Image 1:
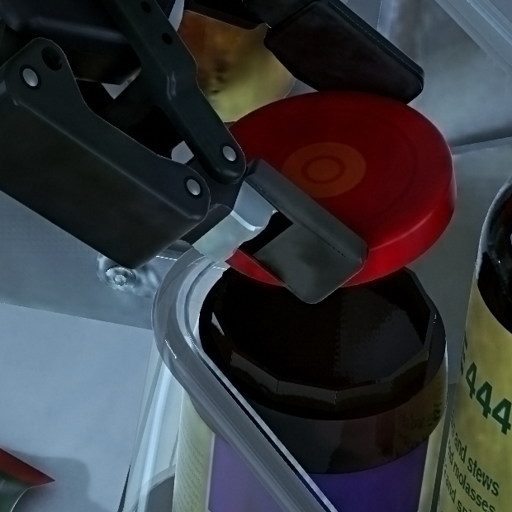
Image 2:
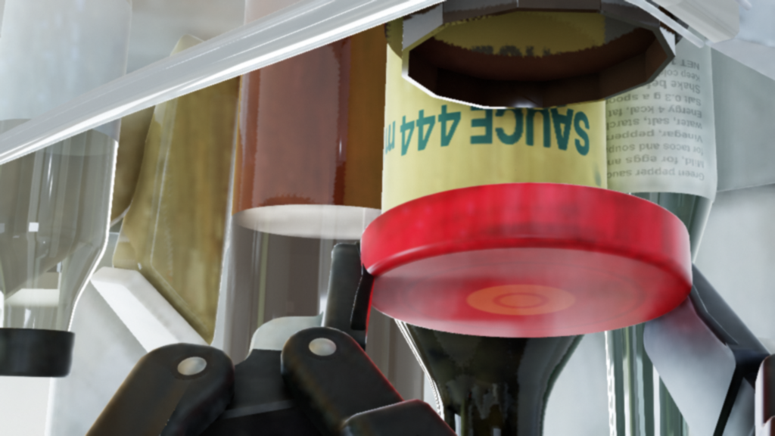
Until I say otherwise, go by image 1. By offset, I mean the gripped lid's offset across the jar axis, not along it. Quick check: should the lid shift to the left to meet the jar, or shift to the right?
It should shift to the right.

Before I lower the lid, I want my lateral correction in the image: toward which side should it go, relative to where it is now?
The right.

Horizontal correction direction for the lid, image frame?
right

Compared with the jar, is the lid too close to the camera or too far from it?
Too close

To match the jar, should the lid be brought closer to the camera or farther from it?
Farther

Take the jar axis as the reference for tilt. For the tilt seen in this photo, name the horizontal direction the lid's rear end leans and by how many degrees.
Left, 12°
